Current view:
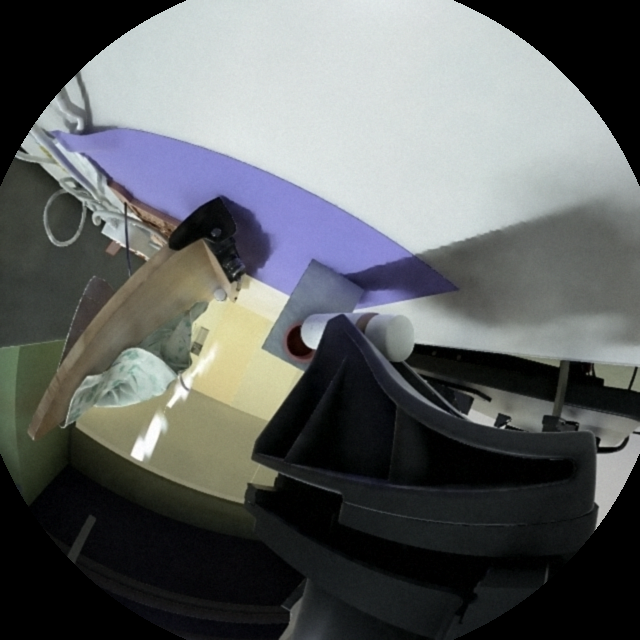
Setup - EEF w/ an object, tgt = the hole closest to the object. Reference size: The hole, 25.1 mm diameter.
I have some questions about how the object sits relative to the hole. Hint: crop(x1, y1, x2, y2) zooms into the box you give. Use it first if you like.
crop(250, 240, 440, 430)
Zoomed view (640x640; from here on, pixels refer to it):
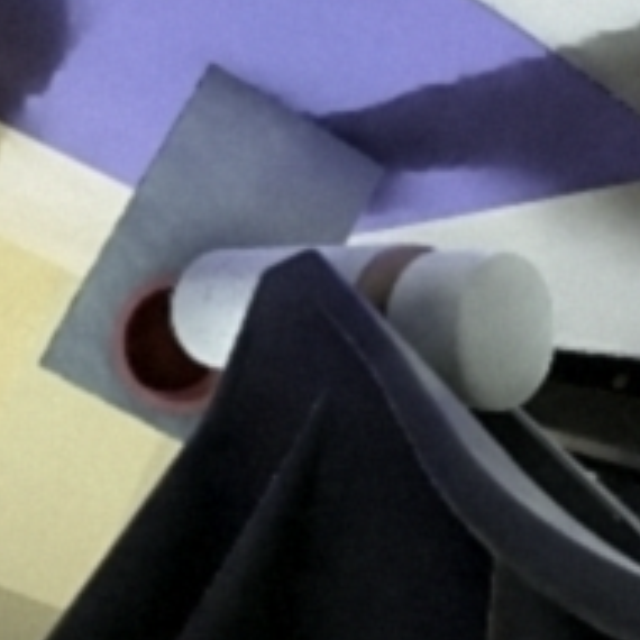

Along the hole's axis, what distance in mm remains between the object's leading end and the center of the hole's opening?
Hard to tell from nearly end-on: about 0 to 13 mm. A look from the side would settle it.

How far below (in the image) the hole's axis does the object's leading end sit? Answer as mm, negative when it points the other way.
-7.4

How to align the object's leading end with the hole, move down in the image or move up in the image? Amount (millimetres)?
7.4 mm down

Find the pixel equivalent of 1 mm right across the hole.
4.7

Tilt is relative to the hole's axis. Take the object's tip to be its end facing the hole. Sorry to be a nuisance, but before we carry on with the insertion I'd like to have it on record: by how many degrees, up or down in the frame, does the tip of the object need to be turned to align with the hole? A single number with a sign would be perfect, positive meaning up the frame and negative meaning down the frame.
-3.0°

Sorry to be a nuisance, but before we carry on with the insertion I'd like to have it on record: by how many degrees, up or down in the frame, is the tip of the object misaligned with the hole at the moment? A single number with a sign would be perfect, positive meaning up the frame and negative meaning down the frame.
+3.0°

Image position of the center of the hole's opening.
(182, 343)

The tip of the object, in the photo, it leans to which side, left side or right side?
left

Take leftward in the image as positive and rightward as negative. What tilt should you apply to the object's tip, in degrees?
-18.7°

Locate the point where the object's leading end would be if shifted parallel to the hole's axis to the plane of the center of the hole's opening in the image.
(212, 308)

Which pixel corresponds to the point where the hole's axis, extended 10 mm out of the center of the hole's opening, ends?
(190, 344)

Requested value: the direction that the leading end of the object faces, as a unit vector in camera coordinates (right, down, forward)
[-0.51, 0.00, 0.86]

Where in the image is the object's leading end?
(215, 308)
